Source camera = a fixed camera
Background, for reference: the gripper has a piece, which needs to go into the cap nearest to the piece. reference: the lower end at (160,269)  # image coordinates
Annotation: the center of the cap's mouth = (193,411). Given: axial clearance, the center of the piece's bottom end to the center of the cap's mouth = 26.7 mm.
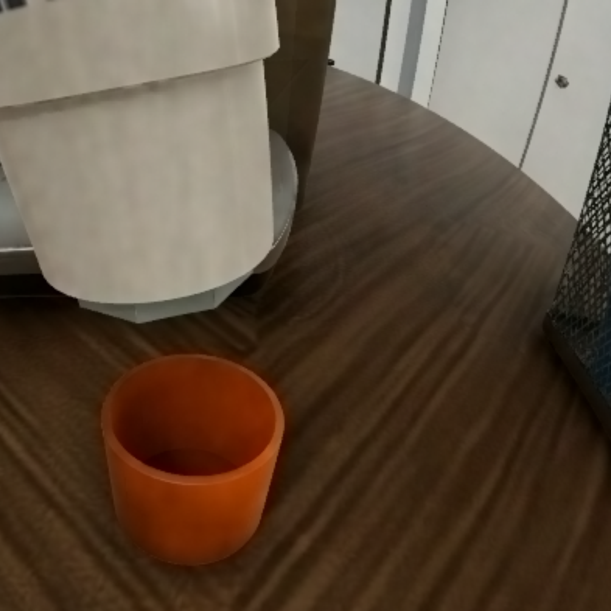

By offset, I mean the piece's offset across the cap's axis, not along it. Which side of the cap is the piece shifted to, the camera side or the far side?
The camera side, 4.9 mm.

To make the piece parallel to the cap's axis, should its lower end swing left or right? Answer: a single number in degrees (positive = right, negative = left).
-8

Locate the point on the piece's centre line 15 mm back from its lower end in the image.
(134,139)

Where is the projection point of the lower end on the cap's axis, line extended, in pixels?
(199,248)

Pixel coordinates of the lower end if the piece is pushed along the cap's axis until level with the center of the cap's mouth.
(163,435)

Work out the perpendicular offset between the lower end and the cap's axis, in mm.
6.4
